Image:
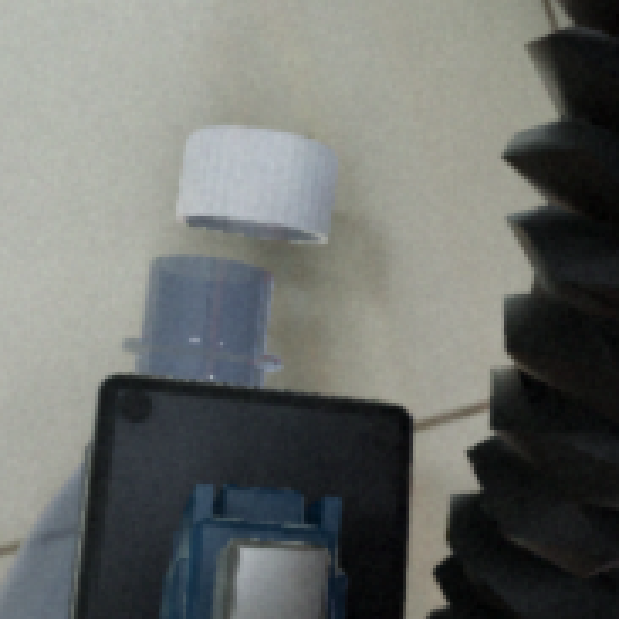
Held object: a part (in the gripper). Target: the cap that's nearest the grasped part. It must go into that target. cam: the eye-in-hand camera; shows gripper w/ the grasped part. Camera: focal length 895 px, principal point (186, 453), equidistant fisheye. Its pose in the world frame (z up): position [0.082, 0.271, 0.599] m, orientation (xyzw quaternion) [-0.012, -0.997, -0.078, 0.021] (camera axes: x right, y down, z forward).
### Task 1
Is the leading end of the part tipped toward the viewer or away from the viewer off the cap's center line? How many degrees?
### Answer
9° away
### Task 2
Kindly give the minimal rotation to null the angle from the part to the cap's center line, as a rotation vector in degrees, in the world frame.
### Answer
[-9, 1, -1]
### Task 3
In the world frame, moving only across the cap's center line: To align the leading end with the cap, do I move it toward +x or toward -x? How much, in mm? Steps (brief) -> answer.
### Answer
Move to the right ≈ 6.7 mm, along [-0.98, 0.16, 0.08]
Move away from the viewer ≈ -6.7 mm, along [-0.08, 0.01, -1.00]
x: 6.7 × -0.98 + -6.7 × -0.08 = -6.0 mm
So: 6.0 mm -x
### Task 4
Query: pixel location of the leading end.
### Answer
(211, 270)
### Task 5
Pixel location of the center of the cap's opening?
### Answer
(252, 229)
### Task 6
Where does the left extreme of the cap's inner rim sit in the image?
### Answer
(182, 219)
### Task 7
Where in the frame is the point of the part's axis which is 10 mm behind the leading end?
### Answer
(205, 318)
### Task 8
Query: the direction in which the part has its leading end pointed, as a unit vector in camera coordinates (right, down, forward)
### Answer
[0.12, -0.99, 0.00]
